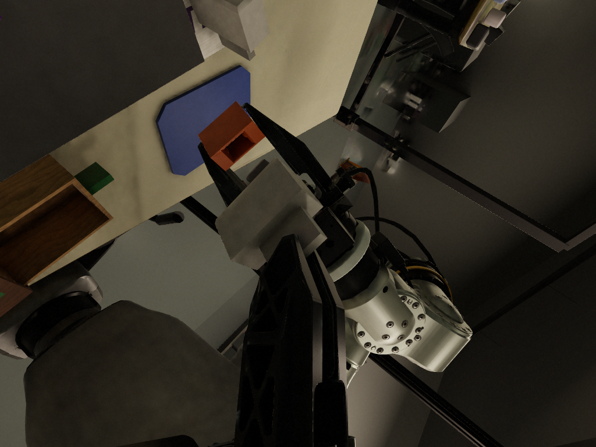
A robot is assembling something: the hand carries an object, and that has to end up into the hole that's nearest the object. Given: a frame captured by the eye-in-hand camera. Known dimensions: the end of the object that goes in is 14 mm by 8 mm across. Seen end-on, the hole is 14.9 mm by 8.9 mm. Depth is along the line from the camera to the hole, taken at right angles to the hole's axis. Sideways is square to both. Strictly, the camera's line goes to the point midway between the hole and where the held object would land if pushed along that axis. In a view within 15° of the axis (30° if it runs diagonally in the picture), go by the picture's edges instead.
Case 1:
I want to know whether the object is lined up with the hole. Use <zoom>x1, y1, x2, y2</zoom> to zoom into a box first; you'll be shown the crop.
<zoom>180, 100, 340, 260</zoom>
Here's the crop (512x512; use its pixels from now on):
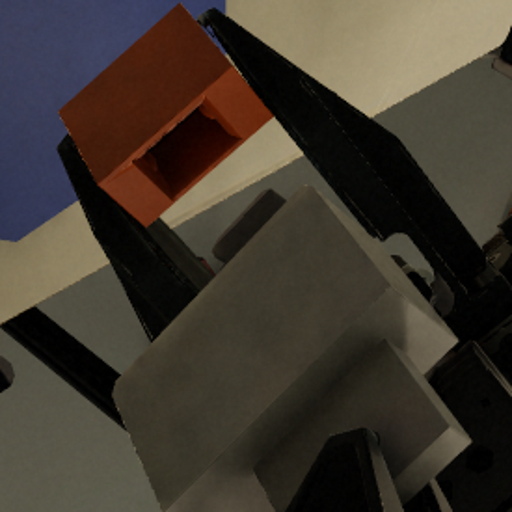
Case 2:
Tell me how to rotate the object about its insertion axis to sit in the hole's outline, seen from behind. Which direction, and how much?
Clockwise, 7 degrees
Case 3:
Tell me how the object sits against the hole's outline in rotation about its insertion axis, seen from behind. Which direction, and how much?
Counterclockwise, 7 degrees
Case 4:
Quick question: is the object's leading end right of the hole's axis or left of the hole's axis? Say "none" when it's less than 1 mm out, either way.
Right
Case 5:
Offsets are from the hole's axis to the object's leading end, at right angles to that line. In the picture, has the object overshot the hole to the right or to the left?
It has overshot to the right.
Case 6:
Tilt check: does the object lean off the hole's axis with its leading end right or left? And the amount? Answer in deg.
0 degrees
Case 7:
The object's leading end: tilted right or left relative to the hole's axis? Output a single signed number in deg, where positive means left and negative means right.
0
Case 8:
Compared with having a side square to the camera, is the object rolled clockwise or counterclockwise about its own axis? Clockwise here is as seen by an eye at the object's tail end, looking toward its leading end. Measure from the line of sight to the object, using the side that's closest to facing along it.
Counterclockwise
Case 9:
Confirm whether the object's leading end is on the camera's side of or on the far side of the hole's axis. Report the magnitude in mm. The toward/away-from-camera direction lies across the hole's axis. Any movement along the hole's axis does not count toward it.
Camera's side, 1.6 mm
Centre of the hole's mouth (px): [188, 149]
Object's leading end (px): [249, 221]
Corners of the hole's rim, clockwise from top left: [136, 160], [204, 101], [237, 138], [172, 194]
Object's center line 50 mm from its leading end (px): [389, 424]
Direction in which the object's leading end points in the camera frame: [-0.44, -0.64, 0.63]
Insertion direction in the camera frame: [-0.44, -0.64, 0.63]
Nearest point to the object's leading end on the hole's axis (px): [243, 235]
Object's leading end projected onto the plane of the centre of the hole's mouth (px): [193, 136]
